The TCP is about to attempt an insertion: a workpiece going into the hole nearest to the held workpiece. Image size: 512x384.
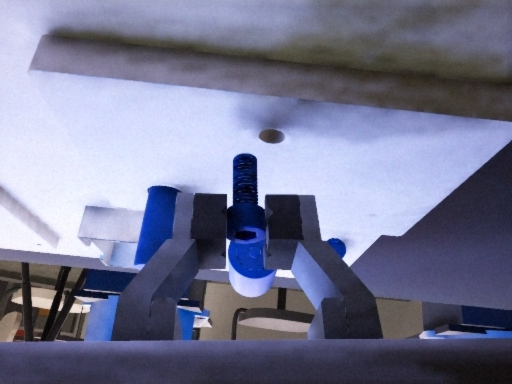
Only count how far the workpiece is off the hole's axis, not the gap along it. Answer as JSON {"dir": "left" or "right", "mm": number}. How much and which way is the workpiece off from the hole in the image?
{"dir": "left", "mm": 8.3}

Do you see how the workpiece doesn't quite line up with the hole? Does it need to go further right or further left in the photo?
It needs to go further right.

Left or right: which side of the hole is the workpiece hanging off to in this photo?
left

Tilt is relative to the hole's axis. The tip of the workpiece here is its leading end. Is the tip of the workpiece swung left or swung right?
It's swung left.

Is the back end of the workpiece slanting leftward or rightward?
It slants rightward.

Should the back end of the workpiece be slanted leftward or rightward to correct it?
It should be slanted leftward.

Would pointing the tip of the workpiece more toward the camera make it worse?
No
